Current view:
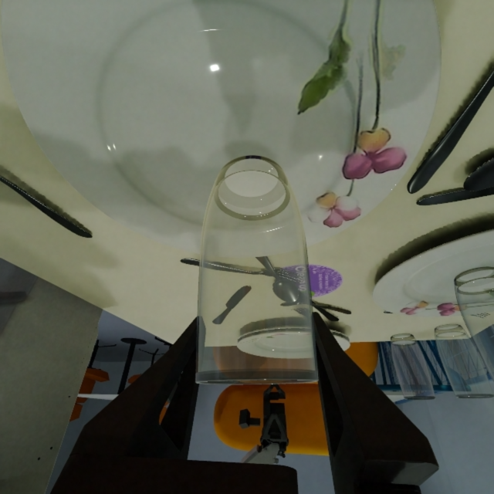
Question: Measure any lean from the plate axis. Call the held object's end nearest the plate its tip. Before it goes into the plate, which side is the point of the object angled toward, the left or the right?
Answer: It's angled toward the left.
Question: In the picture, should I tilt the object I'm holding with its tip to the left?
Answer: No
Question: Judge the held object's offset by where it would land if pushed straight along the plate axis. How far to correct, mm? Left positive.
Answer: 19 mm
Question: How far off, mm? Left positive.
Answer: -19 mm
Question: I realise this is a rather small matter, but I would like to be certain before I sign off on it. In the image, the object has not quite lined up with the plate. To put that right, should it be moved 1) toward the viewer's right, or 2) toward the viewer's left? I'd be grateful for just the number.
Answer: 2
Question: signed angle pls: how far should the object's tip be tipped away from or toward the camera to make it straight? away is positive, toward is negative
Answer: +4°
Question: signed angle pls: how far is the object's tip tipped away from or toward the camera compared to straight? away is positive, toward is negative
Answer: -4°
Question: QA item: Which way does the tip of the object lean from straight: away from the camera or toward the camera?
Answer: The tip leans 4° toward the camera.
